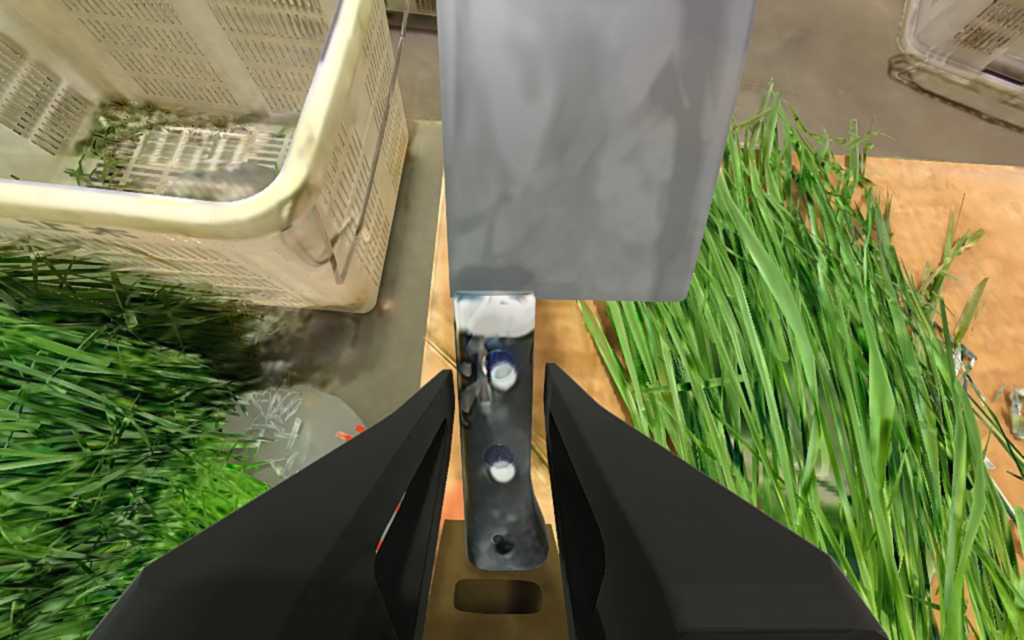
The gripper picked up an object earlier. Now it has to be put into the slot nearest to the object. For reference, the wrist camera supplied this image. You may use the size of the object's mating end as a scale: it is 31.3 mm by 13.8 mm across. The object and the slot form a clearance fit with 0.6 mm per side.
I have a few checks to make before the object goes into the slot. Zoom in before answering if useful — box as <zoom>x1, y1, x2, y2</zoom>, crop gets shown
<zoom>210, 250, 600, 640</zoom>
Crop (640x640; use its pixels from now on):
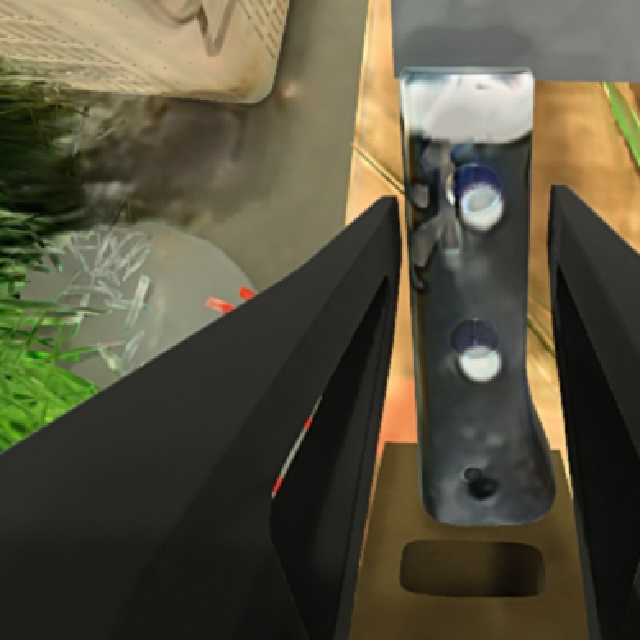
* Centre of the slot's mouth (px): (473, 567)
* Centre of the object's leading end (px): (478, 510)
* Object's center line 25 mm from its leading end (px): (488, 425)
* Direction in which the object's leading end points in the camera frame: [-0.10, 0.94, 0.33]
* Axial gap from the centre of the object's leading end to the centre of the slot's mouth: 12.3 mm
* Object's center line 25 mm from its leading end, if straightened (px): (487, 405)
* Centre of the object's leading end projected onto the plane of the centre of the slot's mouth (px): (474, 560)
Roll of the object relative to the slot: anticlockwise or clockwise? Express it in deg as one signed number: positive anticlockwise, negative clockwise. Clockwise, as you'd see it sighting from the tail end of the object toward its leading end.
-0.6
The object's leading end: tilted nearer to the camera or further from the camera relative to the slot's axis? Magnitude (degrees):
14.0° further
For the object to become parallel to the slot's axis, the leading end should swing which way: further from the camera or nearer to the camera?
Nearer
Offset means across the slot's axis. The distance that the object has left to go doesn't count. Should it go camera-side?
Yes.
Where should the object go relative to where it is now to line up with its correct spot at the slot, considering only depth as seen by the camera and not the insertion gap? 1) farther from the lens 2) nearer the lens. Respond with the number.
2
